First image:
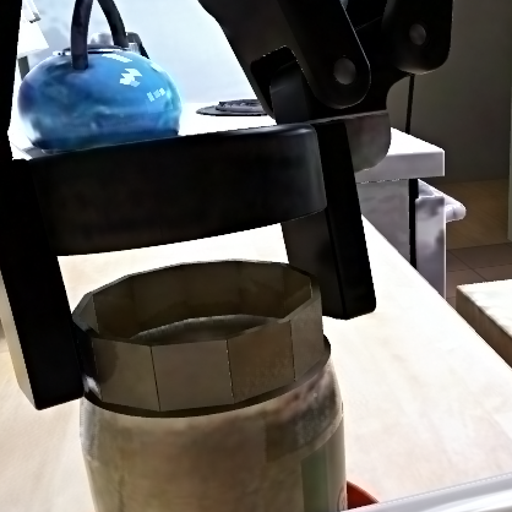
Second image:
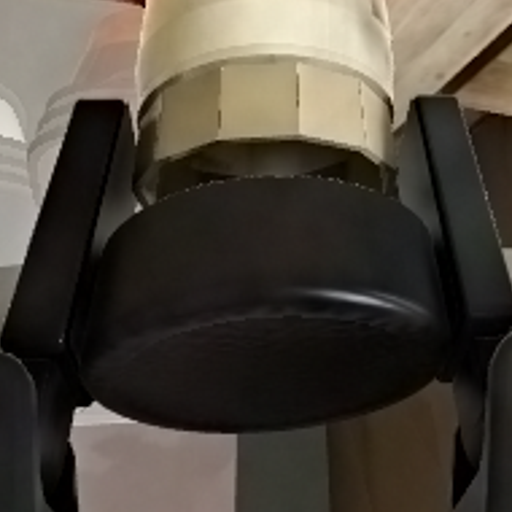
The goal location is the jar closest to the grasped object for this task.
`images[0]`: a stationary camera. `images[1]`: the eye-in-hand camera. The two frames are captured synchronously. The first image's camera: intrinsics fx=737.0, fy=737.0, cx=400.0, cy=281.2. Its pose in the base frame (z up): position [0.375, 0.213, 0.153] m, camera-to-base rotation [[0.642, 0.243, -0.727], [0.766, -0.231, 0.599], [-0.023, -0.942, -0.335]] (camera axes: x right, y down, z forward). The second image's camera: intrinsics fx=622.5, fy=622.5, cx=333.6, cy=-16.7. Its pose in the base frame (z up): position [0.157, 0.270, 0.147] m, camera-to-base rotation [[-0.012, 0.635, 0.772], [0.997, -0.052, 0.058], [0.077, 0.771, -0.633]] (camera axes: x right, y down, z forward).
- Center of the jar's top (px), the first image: (201, 295)
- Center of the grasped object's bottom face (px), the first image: (189, 230)
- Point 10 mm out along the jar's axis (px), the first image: (194, 241)
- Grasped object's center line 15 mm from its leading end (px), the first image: (172, 143)
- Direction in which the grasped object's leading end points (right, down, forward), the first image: [0.13, 0.97, 0.22]
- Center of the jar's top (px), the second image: (268, 194)
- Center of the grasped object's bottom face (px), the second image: (270, 263)
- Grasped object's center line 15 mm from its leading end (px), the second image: (270, 377)
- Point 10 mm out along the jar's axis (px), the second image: (269, 258)
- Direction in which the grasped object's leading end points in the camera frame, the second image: [-0.07, -0.66, 0.75]
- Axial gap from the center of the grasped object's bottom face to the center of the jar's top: 11.4 mm
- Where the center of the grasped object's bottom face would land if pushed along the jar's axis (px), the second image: (269, 189)
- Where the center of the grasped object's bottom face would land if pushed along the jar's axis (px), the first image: (197, 291)
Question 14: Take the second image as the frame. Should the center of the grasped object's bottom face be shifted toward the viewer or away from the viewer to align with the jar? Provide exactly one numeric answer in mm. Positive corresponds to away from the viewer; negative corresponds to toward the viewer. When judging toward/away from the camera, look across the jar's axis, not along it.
2.3
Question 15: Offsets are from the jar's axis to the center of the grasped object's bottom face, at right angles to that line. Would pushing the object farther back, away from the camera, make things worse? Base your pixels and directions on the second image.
No
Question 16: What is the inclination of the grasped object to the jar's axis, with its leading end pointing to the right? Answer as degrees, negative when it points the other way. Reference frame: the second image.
1
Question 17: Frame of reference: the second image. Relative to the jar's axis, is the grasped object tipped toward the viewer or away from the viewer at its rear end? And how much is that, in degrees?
Toward, 9 degrees
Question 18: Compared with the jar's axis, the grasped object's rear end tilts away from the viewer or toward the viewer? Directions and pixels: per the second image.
Toward
